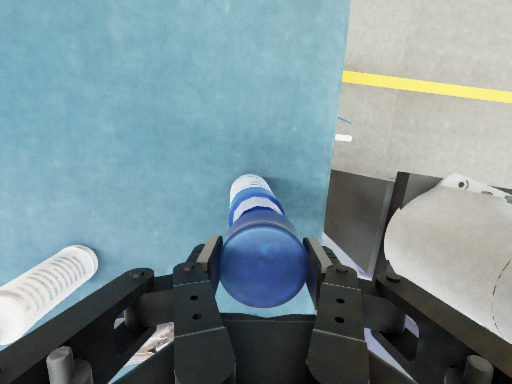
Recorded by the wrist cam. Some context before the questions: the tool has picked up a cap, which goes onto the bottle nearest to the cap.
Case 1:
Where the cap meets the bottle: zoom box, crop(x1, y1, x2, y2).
crop(180, 160, 320, 300)
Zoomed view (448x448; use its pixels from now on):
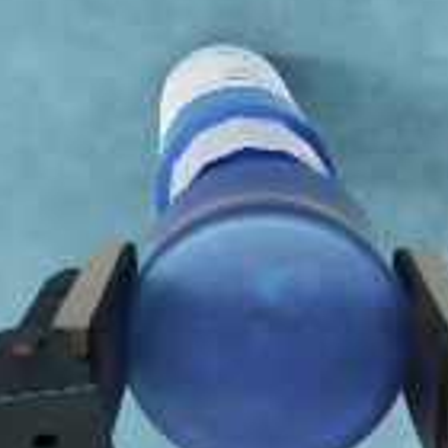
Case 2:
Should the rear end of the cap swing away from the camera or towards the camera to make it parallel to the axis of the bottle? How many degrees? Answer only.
Towards, 2°
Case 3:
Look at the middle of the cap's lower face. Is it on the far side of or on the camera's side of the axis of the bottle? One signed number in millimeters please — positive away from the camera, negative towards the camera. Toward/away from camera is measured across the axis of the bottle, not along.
3
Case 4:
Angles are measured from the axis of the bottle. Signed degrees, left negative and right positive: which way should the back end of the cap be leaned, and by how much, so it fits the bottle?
+5°
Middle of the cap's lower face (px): (263, 270)
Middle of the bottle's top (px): (256, 227)
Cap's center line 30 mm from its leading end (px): (265, 343)
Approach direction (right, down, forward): [-0.06, -0.16, 0.99]
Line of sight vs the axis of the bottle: 18°
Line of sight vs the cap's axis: 23°
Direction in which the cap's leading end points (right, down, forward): [0.01, -0.21, 0.98]
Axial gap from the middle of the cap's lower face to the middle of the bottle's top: 17 mm
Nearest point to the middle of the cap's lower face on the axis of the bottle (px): (263, 254)
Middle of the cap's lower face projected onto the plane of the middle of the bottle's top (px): (256, 242)
